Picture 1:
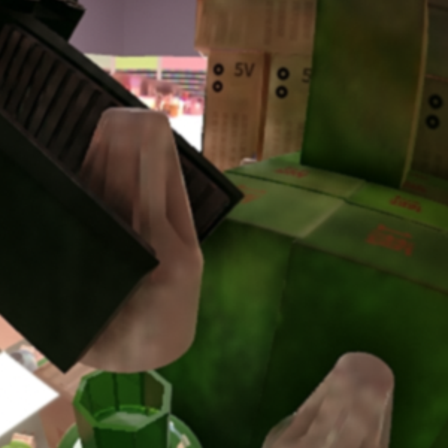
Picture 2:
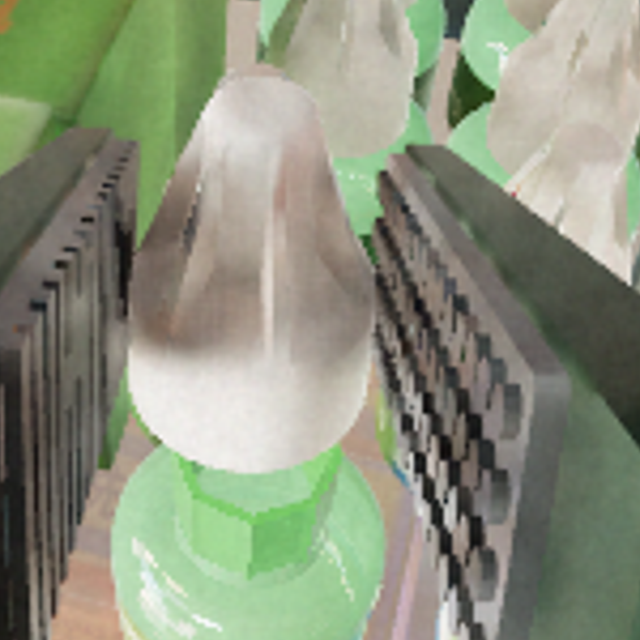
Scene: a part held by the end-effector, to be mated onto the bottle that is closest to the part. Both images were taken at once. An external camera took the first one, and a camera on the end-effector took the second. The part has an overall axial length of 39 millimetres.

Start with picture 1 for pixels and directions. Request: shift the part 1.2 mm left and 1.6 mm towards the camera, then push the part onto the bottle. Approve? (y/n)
No. Swing the part's rear end 3° left, pivoting on its lower end. Then make that move, and guide it straight on.
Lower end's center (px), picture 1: (123, 325)
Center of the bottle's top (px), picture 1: (122, 394)
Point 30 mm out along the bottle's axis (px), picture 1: (114, 264)
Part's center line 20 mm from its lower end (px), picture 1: (127, 226)
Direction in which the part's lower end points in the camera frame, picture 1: [-0.11, 0.84, 0.53]
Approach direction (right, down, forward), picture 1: [-0.04, 0.86, 0.51]
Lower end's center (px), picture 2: (248, 374)
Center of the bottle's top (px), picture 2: (258, 448)
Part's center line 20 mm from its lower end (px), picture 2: (255, 252)
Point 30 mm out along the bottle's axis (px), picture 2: (272, 303)
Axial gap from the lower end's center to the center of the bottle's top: 16.5 mm
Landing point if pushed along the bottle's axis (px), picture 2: (242, 447)
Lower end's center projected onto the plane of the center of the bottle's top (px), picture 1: (127, 388)

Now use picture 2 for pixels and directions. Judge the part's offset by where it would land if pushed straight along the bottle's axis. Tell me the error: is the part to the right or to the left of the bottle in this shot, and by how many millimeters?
To the left, 2.0 millimeters

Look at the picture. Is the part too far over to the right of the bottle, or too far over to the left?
left
